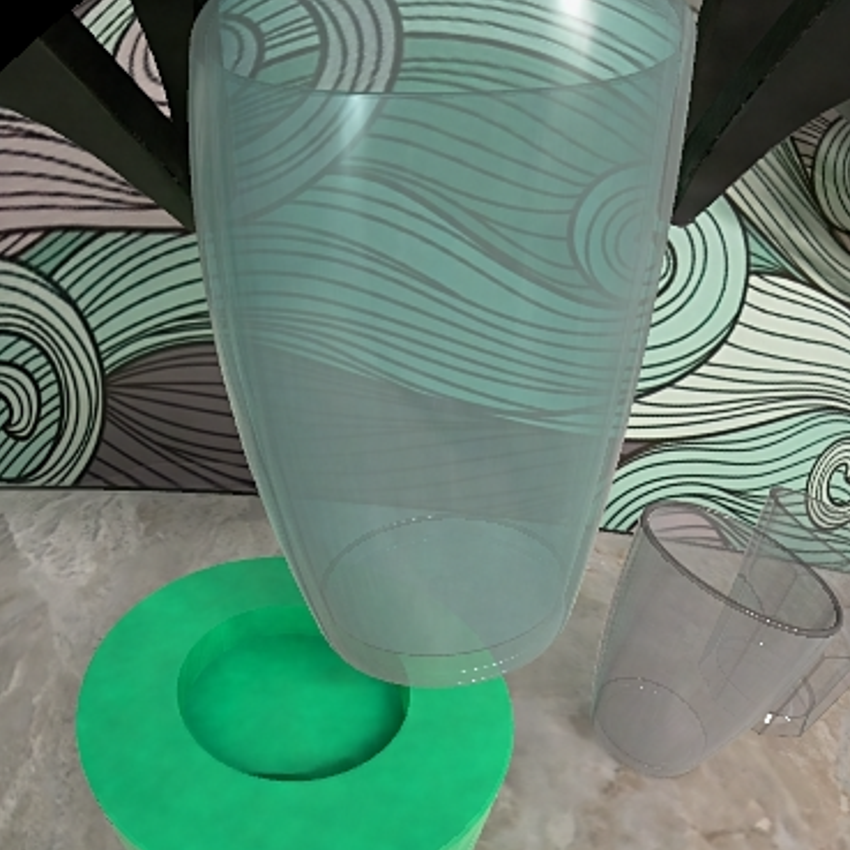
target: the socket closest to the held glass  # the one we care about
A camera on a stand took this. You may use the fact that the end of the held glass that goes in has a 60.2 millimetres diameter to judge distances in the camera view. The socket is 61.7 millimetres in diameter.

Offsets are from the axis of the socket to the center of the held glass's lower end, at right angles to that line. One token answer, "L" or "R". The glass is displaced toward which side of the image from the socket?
R

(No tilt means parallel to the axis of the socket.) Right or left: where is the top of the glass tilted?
left

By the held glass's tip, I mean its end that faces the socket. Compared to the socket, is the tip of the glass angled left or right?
Right.

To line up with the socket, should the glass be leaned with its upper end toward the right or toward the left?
Its upper end should be leaned toward the right.
